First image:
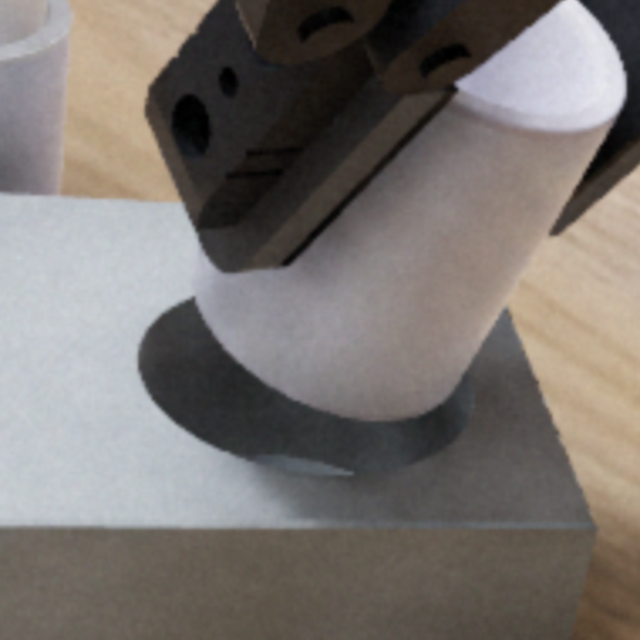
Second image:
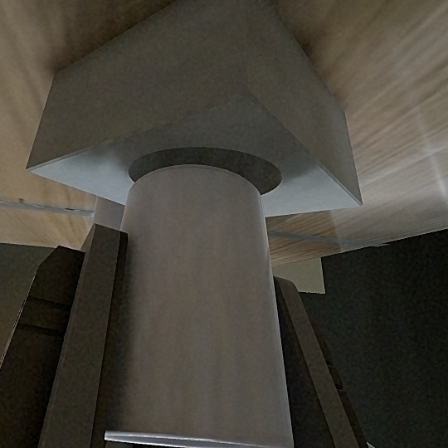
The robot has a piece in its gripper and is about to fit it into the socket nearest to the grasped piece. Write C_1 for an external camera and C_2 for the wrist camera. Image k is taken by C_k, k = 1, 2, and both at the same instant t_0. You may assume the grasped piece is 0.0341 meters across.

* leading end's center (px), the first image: [328, 316]
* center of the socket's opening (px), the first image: [308, 374]
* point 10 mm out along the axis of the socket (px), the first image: [319, 302]
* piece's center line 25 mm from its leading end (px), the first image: [413, 155]
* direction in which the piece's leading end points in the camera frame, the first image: [-0.46, 0.63, 0.63]
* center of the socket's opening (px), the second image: [203, 179]
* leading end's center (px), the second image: [194, 205]
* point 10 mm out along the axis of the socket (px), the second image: [202, 217]
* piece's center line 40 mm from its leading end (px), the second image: [185, 413]
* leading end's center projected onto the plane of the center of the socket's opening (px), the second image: [195, 178]
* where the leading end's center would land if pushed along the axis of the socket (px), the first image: [320, 367]

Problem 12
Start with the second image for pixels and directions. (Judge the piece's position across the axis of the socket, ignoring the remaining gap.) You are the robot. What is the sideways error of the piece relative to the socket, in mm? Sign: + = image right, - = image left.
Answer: -2.2 mm

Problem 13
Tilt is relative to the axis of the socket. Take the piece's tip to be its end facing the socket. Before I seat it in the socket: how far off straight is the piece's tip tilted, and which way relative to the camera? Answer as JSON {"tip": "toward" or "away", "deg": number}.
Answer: {"tip": "away", "deg": 16}

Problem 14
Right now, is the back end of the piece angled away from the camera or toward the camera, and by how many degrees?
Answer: Toward the camera, 16 degrees
